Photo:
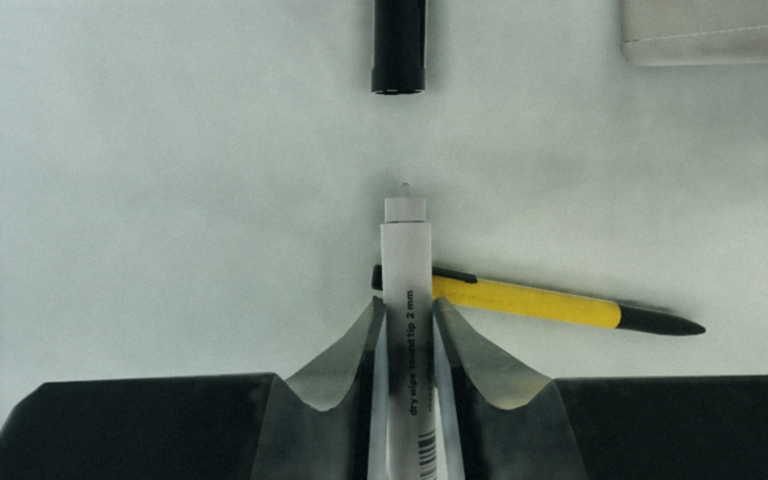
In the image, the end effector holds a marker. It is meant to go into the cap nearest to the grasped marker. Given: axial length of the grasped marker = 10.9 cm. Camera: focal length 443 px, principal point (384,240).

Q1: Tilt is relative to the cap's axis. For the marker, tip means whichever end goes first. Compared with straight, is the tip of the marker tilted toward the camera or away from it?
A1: The tip is tilted 14° away from the camera.
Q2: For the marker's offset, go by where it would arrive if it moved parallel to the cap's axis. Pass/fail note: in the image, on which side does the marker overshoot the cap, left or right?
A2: Right
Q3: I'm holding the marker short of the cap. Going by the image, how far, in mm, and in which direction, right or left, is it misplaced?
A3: 2 mm, right
